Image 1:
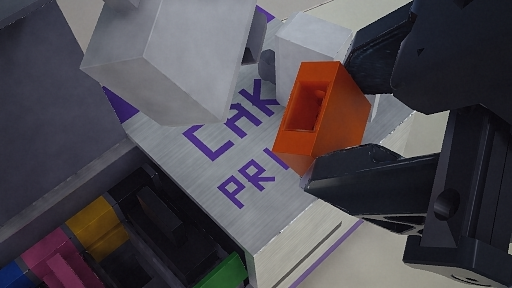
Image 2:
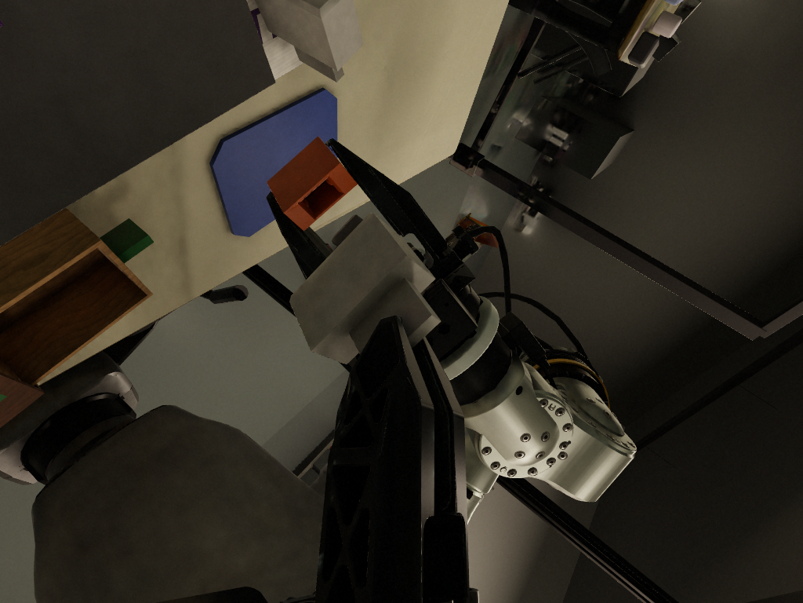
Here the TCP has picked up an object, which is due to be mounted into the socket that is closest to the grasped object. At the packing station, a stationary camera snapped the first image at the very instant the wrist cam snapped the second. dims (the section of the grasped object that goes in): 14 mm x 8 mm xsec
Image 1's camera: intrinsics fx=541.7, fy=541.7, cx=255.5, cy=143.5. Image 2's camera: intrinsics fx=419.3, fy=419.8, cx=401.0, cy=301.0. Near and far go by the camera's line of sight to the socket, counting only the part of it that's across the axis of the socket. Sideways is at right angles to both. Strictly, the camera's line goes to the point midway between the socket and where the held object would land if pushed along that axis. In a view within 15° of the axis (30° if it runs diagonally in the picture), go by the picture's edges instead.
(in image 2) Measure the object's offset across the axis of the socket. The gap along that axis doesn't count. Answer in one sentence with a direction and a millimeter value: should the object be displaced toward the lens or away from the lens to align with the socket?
It should be displaced 2 mm away from the lens.
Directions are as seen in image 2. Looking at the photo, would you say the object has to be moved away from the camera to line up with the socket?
Yes
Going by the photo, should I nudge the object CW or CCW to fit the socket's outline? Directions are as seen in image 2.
Nudge it 7° CW.
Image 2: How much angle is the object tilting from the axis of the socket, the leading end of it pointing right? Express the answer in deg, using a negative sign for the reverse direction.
0
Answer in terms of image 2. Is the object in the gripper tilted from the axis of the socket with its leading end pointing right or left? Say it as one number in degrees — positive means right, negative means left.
0
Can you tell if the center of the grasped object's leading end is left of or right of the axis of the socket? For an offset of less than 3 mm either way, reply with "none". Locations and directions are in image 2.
none
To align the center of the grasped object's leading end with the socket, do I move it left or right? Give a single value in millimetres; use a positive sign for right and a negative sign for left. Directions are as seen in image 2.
-2
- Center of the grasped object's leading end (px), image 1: x=255, y=47
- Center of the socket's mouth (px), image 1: x=306, y=105
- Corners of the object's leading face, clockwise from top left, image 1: x=250, y=29, x=270, y=25, x=260, y=65, x=240, y=68
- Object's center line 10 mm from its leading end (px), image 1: x=234, y=25
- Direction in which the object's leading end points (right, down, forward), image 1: [0.52, 0.43, 0.74]
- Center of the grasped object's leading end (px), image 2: x=347, y=228
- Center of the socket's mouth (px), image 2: x=321, y=198
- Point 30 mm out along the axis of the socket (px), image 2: x=346, y=235
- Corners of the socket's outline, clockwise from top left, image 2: x=299, y=202, x=328, y=177, x=342, y=193, x=314, y=217
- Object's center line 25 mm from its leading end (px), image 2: x=373, y=266
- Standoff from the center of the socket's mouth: 29 mm
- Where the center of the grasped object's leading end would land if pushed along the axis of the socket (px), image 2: x=323, y=192
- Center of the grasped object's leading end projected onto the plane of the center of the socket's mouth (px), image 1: x=304, y=99
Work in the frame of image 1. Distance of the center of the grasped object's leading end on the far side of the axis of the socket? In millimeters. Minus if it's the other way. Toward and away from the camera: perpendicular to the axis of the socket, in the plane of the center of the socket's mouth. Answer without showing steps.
+2
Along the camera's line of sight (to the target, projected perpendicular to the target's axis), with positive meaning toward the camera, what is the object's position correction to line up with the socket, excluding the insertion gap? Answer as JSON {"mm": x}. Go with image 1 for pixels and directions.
{"mm": 2}
